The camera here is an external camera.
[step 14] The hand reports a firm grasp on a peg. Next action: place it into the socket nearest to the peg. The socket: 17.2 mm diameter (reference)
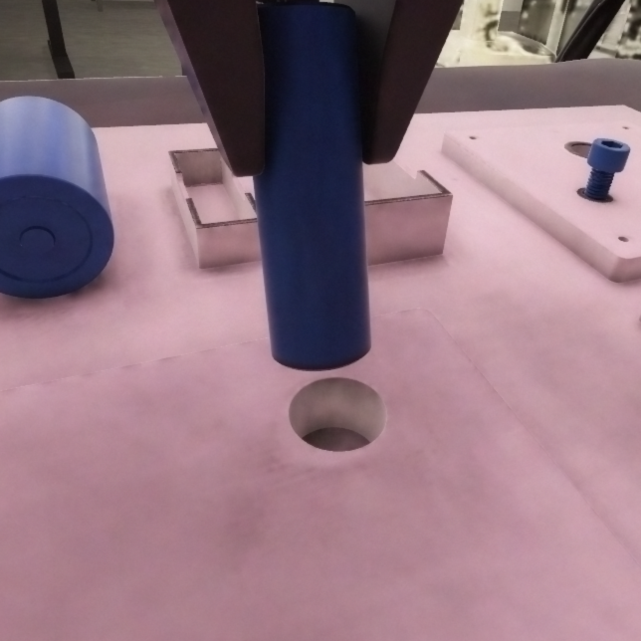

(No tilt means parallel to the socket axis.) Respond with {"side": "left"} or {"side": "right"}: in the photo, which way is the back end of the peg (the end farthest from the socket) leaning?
{"side": "left"}
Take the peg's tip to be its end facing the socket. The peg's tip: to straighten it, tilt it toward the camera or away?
Away, by 15.9°.
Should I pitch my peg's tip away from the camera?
Yes.
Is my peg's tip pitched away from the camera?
No.
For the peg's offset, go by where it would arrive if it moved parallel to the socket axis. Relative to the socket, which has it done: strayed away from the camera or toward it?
toward
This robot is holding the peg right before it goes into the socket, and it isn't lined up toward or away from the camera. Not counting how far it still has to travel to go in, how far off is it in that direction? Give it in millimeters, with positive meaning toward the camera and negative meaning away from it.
+1.2 mm
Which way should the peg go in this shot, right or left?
It should go right.
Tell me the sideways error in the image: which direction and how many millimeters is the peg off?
Left, 3.4 mm
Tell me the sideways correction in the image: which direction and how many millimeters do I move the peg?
Right, 3.4 mm
